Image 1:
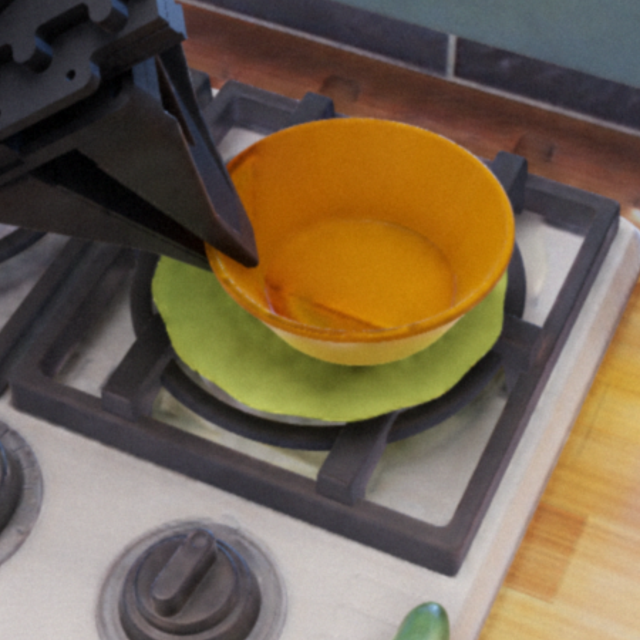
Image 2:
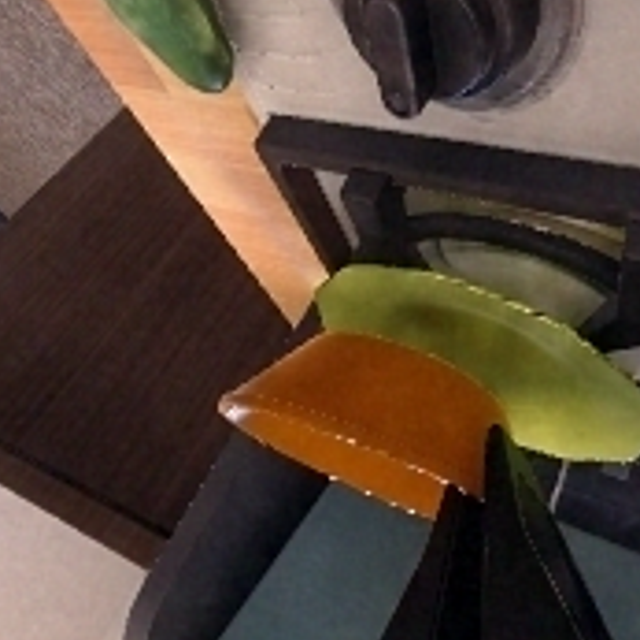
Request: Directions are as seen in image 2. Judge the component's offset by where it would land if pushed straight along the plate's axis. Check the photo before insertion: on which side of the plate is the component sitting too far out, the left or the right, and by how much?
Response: The left, 16 mm

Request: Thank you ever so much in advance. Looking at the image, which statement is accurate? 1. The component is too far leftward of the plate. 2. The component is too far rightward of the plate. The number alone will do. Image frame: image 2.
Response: 1

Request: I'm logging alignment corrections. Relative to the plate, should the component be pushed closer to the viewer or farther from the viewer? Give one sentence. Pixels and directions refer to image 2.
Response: It should be pushed farther from the viewer.

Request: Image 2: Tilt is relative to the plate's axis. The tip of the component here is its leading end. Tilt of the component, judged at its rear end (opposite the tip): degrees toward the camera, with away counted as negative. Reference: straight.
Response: -3°

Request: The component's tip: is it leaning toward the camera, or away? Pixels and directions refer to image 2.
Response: toward

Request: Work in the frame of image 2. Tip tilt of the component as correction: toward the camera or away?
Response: As correction, the tip should be tilted 3° away from the camera.

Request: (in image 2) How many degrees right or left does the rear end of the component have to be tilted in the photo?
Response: 4° left.

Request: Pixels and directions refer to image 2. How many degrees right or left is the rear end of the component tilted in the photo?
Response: 4° right.

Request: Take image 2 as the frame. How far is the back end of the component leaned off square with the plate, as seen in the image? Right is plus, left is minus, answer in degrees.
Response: 4°
